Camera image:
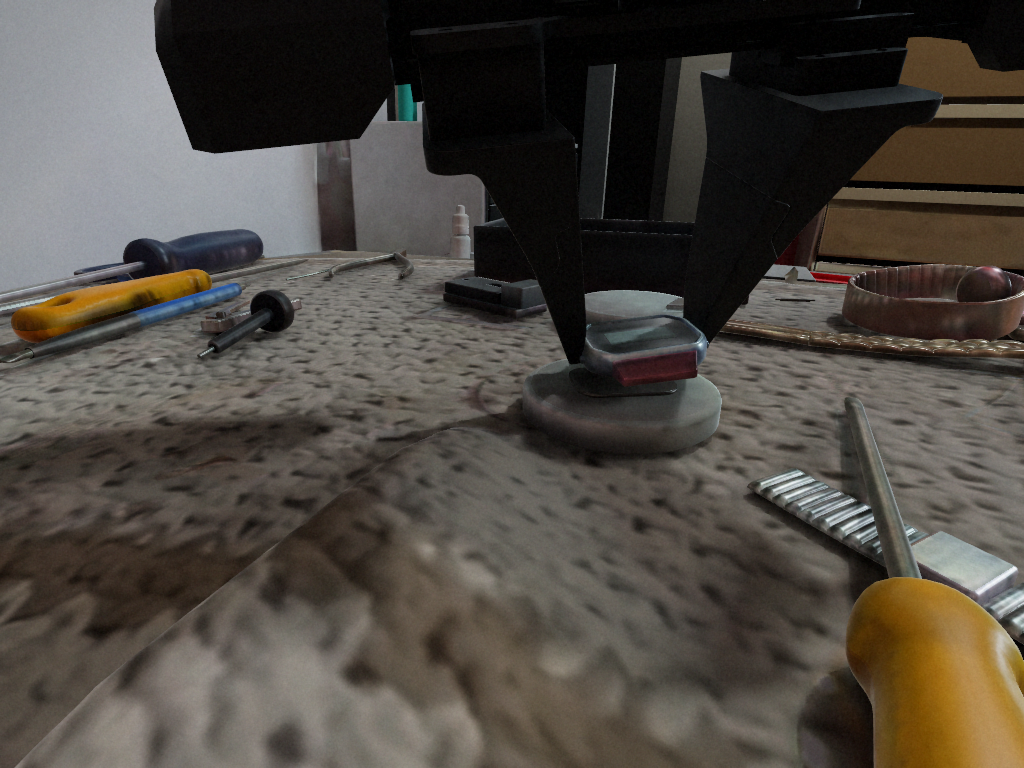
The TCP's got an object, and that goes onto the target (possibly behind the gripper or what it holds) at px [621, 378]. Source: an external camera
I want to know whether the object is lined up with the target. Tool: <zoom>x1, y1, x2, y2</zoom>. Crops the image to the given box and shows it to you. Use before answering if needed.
<zoom>520, 230, 800, 510</zoom>
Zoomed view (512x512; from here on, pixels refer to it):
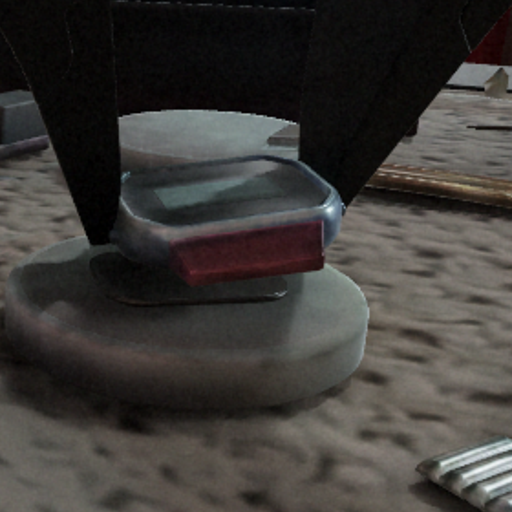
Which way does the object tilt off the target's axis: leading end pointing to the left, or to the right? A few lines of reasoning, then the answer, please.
Leading end at (217, 230)
10 mm back along its center line: (218, 172)
If it were straight, that would be at (222, 171)
The difference has a component of 4.3 px to the left
At about 6.44 px/mm, that's 4.3 / 6.44 = 0.7 mm
Its back end leans asin(0.7 / 10) = 4° that way, so its leading end points to the right
Answer: right
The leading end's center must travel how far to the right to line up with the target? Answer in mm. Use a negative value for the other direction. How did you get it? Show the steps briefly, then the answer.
Leading end at (217, 230), target at (185, 272)
Gap along the axis ≈ 5.2 mm
Pushed straight on, it lands at (215, 261)
Its miss has a component of 28.3 px to the right
Scale that way ≈ 6.3 px/mm
Offset = 28.3 / 6.3 = 4.5 mm
Answer: -4.5
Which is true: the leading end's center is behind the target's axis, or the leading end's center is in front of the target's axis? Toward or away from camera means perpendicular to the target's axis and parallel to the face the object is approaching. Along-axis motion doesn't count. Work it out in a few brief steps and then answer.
Leading end at (217, 230), target at (185, 272)
Gap along the axis ≈ 5.2 mm
Pushed straight on, it lands at (215, 261)
Its miss has a component of 13.3 px away from the viewer
Scale that way ≈ 2.09 px/mm
Offset = 13.3 / 2.09 = 6.4 mm
Answer: behind
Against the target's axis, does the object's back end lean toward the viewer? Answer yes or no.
yes
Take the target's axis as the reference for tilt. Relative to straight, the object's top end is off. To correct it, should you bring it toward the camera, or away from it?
away
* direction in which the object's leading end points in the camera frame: [0.08, 0.90, 0.43]
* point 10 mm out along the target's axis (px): (190, 212)
